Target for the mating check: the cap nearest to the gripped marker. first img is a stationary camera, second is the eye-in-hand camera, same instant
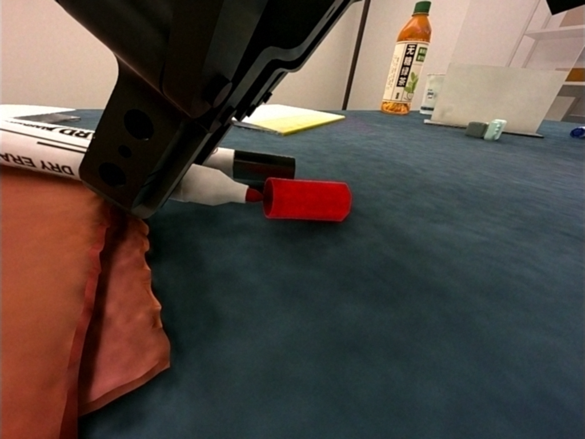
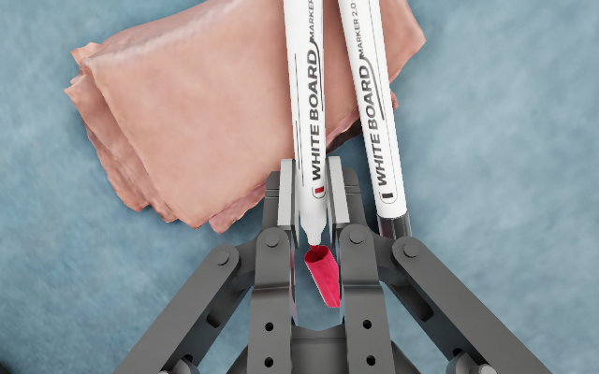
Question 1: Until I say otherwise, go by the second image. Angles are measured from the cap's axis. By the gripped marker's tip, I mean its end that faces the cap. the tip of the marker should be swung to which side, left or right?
right
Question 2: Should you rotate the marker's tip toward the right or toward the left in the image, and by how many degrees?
Toward the right, 20°
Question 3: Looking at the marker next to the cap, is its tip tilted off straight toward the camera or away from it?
Its tip is tilted off away from the camera.
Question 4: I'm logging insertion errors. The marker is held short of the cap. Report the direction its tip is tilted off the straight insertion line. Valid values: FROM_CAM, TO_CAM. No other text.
FROM_CAM
